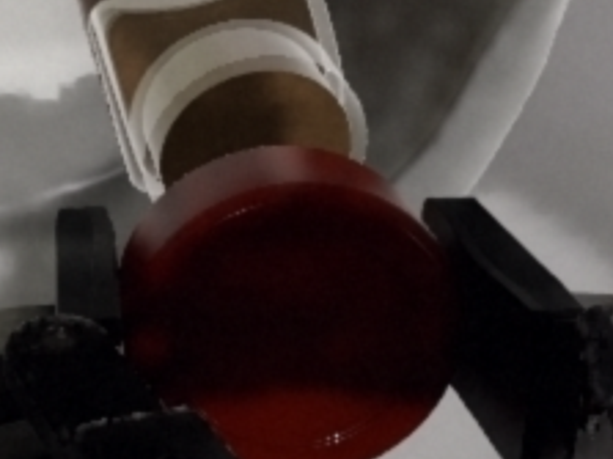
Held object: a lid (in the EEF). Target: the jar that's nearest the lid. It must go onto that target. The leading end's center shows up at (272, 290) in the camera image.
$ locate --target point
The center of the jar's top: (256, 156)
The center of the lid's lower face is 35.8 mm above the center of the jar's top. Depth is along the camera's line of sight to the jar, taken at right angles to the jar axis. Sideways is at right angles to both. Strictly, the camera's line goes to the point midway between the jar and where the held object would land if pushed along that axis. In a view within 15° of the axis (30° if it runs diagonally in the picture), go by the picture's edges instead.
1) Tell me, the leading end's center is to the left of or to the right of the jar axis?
left
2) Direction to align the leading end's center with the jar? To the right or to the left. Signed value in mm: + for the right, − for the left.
6.3
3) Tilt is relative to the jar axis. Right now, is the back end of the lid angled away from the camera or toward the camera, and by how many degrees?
Toward the camera, 12 degrees
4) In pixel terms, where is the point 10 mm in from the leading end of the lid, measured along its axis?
(287, 325)
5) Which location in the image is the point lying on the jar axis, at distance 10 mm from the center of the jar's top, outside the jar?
(272, 188)
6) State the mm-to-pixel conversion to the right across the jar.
6.0
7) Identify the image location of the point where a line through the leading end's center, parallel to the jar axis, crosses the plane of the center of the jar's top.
(216, 159)
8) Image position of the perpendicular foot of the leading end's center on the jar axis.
(320, 287)
